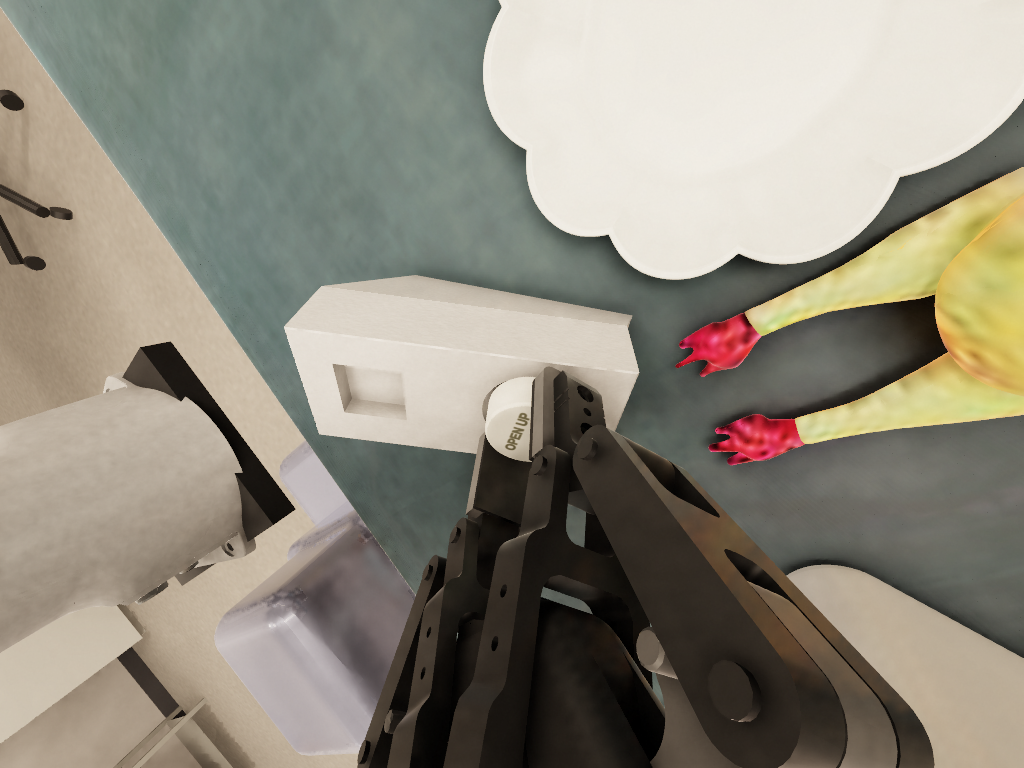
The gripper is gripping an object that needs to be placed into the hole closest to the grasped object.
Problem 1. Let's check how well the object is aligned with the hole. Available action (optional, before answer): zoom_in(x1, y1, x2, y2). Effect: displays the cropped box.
zoom_in(420, 320, 620, 520)
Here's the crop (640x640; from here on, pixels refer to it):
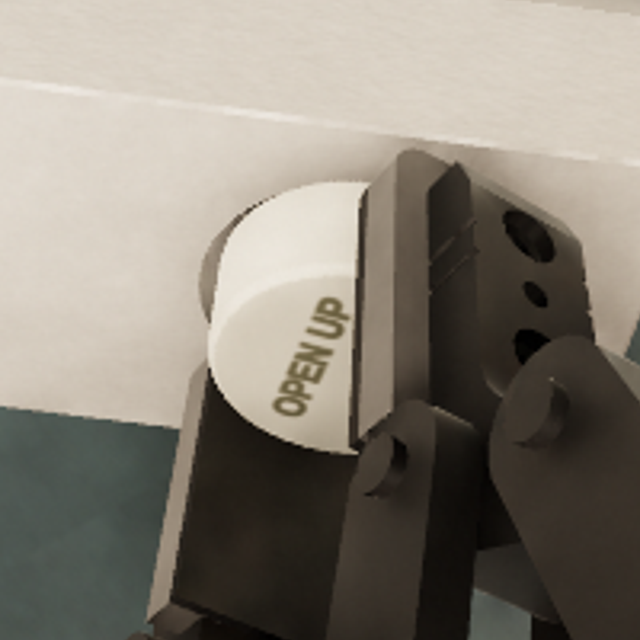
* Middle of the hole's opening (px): [346, 298]
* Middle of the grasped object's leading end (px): [352, 282]
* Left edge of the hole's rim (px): [198, 289]
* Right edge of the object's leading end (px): [485, 291]
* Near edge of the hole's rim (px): [352, 185]
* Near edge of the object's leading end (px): [358, 180]
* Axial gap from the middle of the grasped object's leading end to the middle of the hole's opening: 0.003 m
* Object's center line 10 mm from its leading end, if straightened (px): [348, 344]
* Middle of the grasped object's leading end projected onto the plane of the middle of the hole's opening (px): [353, 262]
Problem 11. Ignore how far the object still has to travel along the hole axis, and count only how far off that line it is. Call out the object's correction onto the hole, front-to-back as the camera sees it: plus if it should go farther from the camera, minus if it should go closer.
+6 mm
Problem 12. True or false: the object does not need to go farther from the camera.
False
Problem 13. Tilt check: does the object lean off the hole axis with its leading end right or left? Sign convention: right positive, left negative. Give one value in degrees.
1
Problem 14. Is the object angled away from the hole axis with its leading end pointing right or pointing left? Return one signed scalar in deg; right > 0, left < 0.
1
